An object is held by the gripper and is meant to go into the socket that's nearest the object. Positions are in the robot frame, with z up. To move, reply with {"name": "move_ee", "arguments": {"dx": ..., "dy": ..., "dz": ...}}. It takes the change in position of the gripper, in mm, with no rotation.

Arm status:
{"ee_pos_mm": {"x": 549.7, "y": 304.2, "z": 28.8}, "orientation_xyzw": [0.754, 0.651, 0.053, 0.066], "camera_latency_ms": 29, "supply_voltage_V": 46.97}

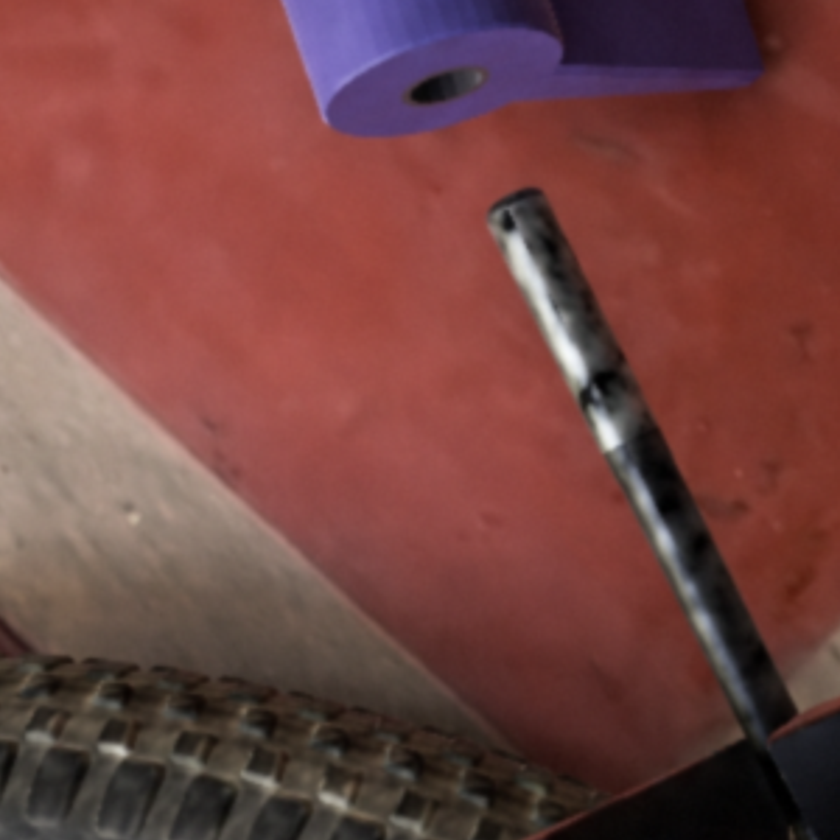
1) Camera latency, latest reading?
29 ms
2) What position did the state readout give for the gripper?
{"x": 549.7, "y": 304.2, "z": 28.8}
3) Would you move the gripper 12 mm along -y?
{"name": "move_ee", "arguments": {"dx": 0.0, "dy": -12.0, "dz": 0.0}}
